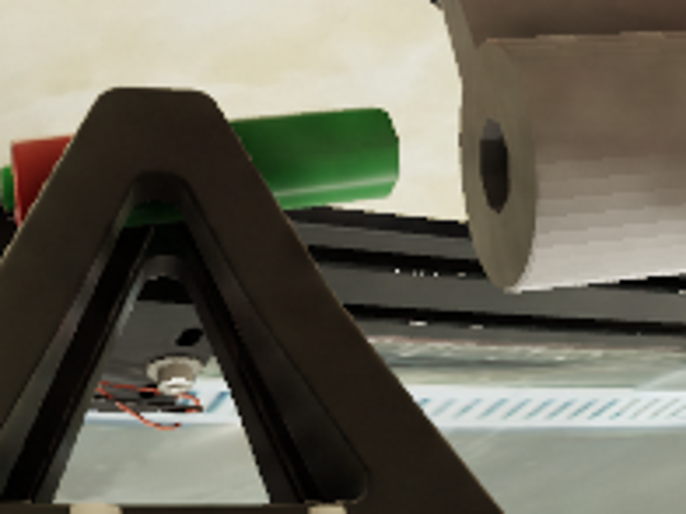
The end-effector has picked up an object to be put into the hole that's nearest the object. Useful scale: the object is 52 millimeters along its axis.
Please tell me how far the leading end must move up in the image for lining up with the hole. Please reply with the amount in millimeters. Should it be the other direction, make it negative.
-3.1
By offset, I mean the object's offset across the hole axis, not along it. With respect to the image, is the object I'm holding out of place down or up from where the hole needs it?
up
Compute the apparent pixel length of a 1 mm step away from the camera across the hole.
2.2
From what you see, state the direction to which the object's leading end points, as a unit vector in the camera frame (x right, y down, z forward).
[0.97, -0.10, 0.24]
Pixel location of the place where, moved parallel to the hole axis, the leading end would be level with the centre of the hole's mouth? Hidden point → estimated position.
x=494, y=143
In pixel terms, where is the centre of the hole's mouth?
x=494, y=165
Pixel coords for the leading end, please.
x=385, y=151
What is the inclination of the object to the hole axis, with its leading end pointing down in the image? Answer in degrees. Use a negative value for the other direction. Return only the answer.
-2
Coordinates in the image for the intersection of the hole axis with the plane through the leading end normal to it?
x=385, y=174
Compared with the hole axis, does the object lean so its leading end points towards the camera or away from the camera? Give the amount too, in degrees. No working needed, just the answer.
Away, 8°
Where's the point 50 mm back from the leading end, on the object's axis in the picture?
x=15, y=187
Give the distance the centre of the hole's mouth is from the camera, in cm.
16.1 cm
